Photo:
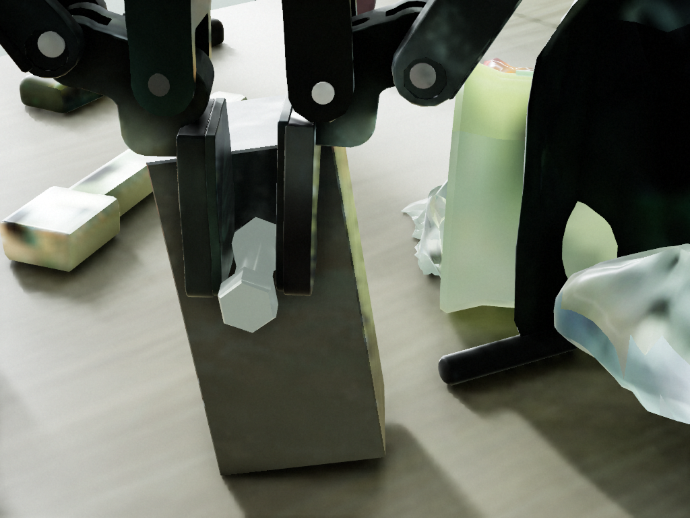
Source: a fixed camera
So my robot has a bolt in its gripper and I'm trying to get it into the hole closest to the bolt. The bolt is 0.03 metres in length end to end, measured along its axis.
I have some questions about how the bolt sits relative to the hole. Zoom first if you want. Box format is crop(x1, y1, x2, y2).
crop(150, 150, 340, 340)
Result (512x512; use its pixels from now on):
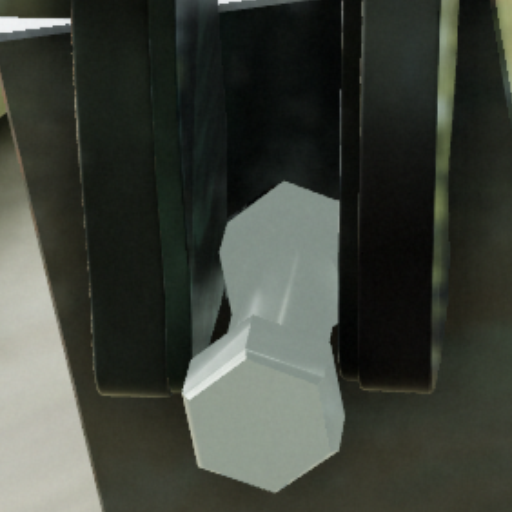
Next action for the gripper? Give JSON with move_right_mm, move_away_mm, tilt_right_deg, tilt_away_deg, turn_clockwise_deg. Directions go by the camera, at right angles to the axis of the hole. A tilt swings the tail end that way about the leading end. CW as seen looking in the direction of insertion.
{"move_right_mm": -0.7, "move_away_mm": 1.9, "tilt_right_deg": 1, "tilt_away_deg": 1, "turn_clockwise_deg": 0}
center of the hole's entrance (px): (287, 257)
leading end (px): (298, 246)
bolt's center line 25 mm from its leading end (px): (266, 394)
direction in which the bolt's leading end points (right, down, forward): [0.03, -0.44, 0.90]
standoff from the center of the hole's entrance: 1.5 mm
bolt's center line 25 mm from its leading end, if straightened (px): (272, 399)
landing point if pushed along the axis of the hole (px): (299, 237)
